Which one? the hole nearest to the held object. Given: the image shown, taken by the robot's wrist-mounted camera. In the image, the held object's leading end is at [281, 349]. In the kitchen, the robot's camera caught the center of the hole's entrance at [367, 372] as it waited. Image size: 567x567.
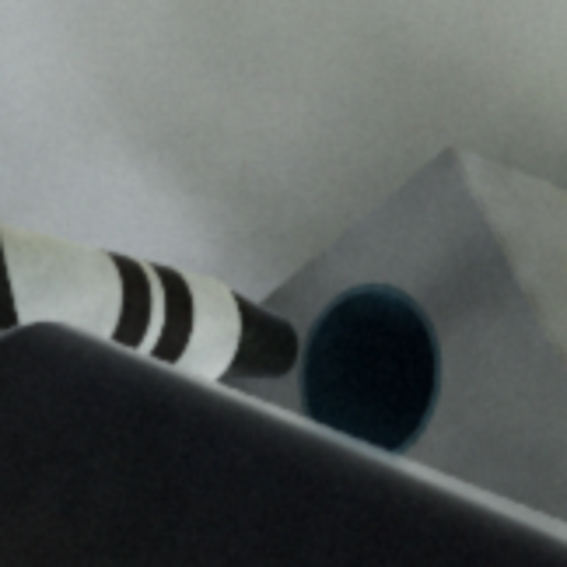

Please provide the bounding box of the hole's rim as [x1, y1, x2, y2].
[305, 291, 434, 457]

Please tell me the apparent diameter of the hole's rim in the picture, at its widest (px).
166 px

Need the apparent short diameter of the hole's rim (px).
128 px

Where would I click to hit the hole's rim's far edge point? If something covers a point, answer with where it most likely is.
[307, 355]

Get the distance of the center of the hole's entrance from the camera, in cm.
14.9 cm

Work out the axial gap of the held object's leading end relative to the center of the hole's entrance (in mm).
6.1 mm

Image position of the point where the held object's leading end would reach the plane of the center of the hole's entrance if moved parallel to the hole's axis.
[334, 365]

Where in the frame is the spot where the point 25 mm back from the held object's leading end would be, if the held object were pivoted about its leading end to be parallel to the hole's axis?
[38, 278]

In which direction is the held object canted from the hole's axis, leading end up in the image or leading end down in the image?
Up

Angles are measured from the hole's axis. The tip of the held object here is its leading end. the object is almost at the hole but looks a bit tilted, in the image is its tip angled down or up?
its tip is angled up.

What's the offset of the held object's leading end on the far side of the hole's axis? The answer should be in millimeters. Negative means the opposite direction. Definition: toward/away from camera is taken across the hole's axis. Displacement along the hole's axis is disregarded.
+3.4

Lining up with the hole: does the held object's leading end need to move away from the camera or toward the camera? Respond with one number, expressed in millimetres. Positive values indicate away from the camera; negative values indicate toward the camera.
-3.4

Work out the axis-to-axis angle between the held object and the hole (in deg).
2.0°
